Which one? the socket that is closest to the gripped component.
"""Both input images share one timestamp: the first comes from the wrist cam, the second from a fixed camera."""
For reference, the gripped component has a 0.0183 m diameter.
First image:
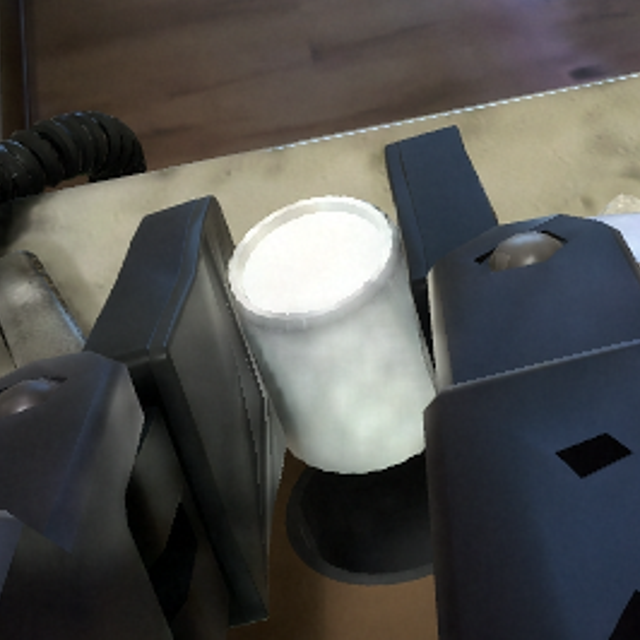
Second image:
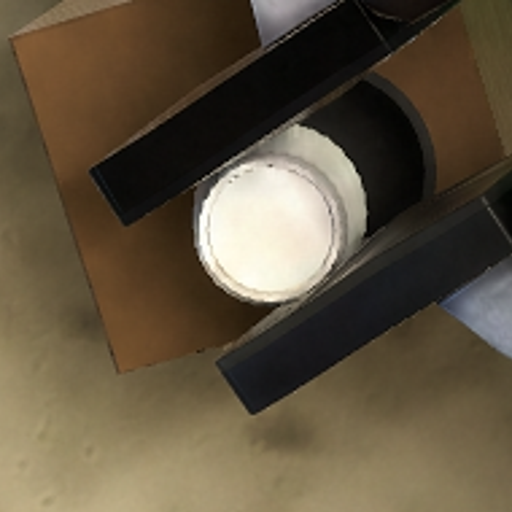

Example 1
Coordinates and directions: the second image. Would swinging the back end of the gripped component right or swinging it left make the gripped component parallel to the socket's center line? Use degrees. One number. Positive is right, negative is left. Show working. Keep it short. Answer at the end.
Leading end at (280, 210)
10 mm back along its center line: (275, 219)
If it were straight, that would be at (258, 231)
The difference has a component of 15.6 px right
At about 9.63 px/mm, that's 15.6 / 9.63 = 1.6 mm
Its back end leans asin(1.6 / 10) = 9° that way, so its leading end points left
So: -9

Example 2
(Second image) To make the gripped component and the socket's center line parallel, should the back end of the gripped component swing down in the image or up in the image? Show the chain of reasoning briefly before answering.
Leading end at (280, 210)
10 mm back along its center line: (275, 219)
If it were straight, that would be at (258, 231)
The difference has a component of 11.7 px up in the image
At about 9.63 px/mm, that's 11.7 / 9.63 = 1.2 mm
Its back end leans asin(1.2 / 10) = 7° that way, so its leading end points down in the image
So: down

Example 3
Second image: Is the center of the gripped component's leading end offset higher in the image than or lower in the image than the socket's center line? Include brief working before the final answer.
Leading end at (280, 210), socket at (331, 168)
Gap along the axis ≈ 7.9 mm
Pushed straight in, it lands at (297, 194)
Its miss has a component of 28.9 px down in the image
Scale that way ≈ 9.38 px/mm
Offset = 28.9 / 9.38 = 3.1 mm
So: lower
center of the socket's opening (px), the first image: (401, 490)
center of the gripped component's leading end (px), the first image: (369, 396)
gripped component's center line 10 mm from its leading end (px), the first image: (341, 327)
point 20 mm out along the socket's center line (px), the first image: (340, 324)
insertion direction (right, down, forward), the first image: [0.27, 0.83, 0.48]
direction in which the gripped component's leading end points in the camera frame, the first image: [0.24, 0.72, 0.65]
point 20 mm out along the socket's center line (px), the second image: (289, 207)
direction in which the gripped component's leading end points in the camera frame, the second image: [0.13, -0.18, 0.98]
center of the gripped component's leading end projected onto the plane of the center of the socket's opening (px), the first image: (392, 457)

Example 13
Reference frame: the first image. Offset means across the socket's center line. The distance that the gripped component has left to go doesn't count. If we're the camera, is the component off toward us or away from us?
away from us

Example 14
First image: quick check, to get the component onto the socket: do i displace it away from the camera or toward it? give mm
toward the camera, 4.7 mm
